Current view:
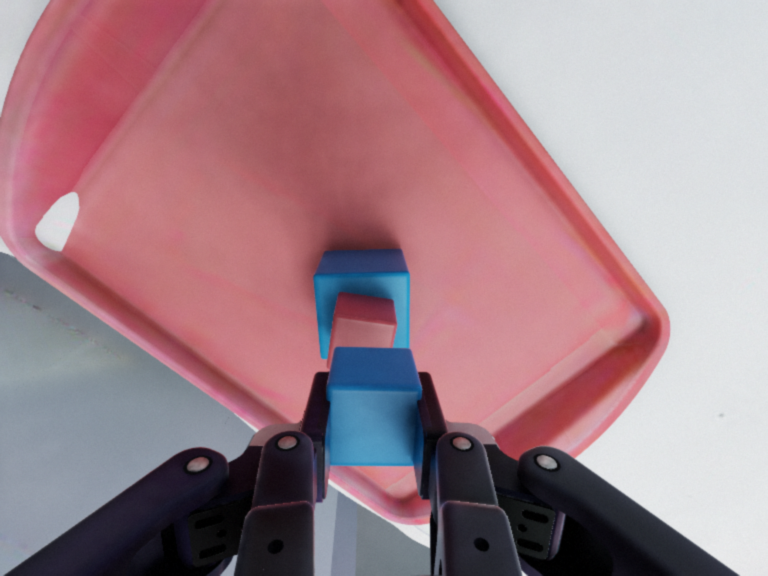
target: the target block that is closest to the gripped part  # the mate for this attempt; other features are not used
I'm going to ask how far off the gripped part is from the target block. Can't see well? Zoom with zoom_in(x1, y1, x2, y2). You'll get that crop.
zoom_in(200, 230, 450, 480)
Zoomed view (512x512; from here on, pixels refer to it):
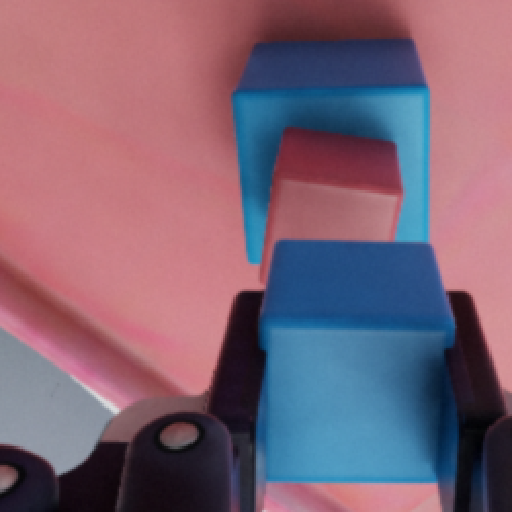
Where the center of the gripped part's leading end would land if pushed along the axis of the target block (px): x=351, y=232

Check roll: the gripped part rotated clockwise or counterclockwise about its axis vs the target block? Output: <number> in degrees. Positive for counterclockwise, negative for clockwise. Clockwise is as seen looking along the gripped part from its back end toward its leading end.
7
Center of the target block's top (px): x=330, y=240
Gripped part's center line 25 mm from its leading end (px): x=353, y=390
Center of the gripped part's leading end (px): x=351, y=309

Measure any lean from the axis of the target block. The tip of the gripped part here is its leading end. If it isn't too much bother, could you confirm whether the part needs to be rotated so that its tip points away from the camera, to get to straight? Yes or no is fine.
No

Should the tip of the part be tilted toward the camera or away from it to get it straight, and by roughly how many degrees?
Toward the camera, 5°
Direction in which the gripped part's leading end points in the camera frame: [-0.04, -0.27, 0.96]

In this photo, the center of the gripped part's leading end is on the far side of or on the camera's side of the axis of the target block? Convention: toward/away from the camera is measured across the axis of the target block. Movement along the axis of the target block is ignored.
Camera's side

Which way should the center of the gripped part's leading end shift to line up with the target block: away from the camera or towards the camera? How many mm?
Away, 1.9 mm

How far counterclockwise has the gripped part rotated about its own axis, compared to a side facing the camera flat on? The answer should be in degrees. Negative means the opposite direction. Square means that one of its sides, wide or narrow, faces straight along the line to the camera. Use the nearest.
-3
